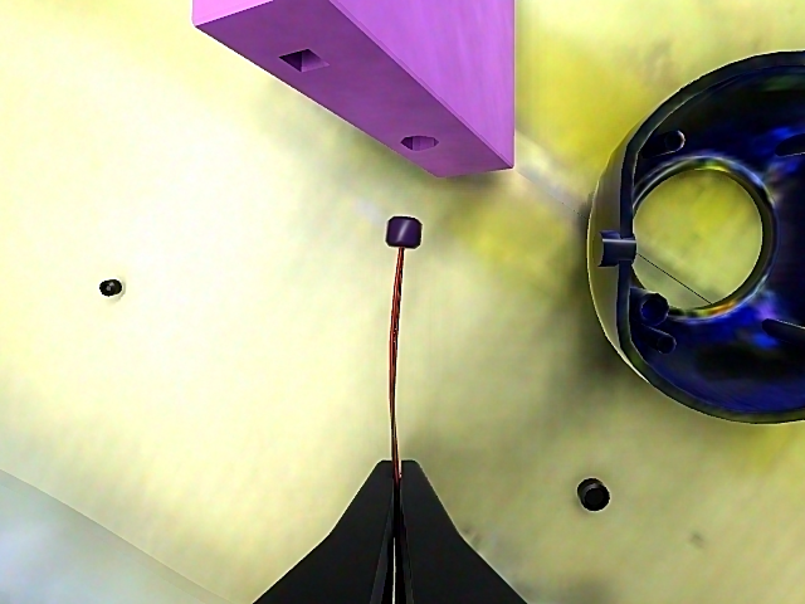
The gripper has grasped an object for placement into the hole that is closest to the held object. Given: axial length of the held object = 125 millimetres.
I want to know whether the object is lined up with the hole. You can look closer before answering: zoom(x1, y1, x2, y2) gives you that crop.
zoom(250, 10, 580, 340)
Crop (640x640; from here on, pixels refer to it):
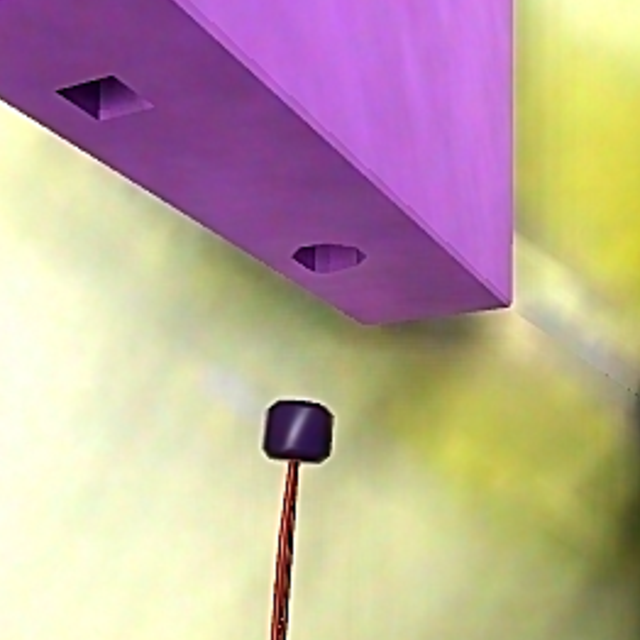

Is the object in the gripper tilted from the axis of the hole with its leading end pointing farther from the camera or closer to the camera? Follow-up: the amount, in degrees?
closer, 4°

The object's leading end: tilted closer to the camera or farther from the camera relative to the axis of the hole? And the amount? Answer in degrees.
closer, 4°

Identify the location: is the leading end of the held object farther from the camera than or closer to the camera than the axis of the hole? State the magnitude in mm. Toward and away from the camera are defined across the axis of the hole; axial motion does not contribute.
closer, 0.8 mm

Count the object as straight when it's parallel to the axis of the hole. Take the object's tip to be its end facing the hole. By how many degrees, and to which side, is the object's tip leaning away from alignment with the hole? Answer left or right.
3 degrees, right

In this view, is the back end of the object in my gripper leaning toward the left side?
Yes

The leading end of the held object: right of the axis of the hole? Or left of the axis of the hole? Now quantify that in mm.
left, 2.7 mm

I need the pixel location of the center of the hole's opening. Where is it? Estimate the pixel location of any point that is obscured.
(330, 258)

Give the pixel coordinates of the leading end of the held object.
(299, 403)

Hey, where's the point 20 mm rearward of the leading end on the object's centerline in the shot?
(283, 621)

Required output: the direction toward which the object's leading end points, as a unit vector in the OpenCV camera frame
[0.07, -1.00, 0.00]

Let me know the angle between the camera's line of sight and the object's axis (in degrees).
82°

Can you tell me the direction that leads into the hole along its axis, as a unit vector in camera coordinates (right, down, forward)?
[0.02, -1.00, 0.06]

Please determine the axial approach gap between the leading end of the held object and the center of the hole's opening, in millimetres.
13.9 mm

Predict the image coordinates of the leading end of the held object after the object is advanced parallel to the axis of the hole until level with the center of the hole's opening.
(301, 255)

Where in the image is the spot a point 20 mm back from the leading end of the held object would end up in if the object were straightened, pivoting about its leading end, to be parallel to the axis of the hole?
(295, 622)
